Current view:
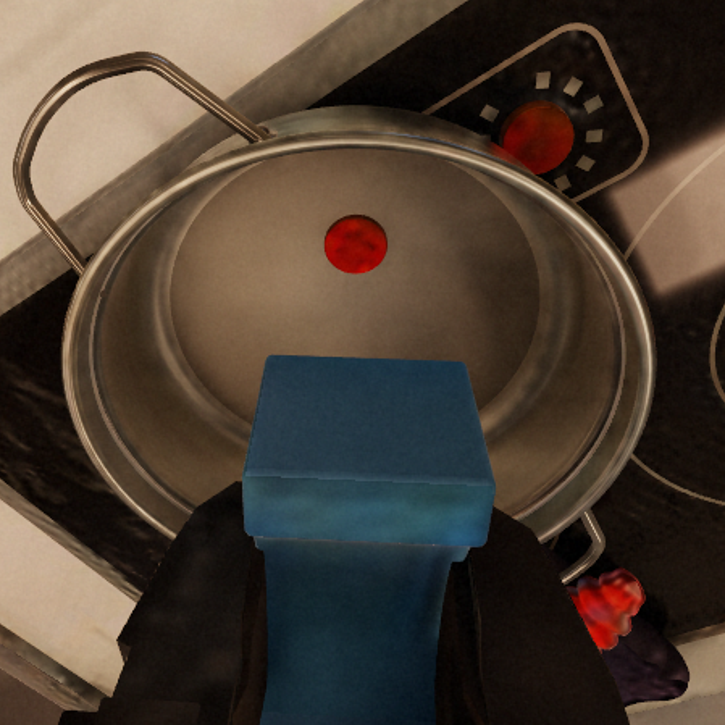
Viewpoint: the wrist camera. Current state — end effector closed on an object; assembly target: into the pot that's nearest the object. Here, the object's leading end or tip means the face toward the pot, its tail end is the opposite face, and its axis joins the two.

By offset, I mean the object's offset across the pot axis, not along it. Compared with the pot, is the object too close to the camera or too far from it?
Too far
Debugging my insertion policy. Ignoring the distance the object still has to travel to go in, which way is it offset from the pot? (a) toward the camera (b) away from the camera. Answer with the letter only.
b
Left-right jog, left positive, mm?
1.3 mm
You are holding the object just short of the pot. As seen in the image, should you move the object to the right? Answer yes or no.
No
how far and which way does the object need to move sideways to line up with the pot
1.3 mm left
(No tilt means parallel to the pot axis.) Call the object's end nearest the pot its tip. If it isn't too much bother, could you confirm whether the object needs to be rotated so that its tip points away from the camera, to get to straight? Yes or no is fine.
No
